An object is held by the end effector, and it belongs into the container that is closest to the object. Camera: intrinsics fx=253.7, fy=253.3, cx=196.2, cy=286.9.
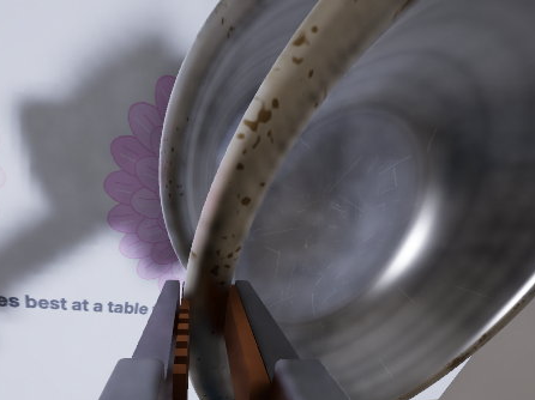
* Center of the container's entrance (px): (332, 183)
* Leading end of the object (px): (328, 235)
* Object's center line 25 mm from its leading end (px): (369, 254)
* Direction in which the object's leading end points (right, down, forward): [-0.31, -0.49, 0.81]
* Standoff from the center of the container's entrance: 15.3 mm
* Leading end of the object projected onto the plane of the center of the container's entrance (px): (310, 228)
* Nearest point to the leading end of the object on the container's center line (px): (354, 186)

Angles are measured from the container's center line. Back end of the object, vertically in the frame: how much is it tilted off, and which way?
2°, down

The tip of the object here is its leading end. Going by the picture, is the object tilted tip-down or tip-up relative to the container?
tip-up

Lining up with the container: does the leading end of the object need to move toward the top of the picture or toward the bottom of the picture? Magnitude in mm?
25.4 mm up

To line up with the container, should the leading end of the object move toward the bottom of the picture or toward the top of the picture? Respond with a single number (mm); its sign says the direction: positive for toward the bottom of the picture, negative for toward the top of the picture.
-25.4

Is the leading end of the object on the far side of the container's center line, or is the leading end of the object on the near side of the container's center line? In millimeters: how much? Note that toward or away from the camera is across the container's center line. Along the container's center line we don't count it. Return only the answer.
1.9 mm to the near side

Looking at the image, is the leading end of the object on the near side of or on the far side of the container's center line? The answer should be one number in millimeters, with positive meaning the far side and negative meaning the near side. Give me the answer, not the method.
-1.9

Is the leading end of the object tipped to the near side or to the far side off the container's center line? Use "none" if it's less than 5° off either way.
Near side

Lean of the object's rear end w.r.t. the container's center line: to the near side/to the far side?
Far side

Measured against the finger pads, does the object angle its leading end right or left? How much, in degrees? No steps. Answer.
18° left
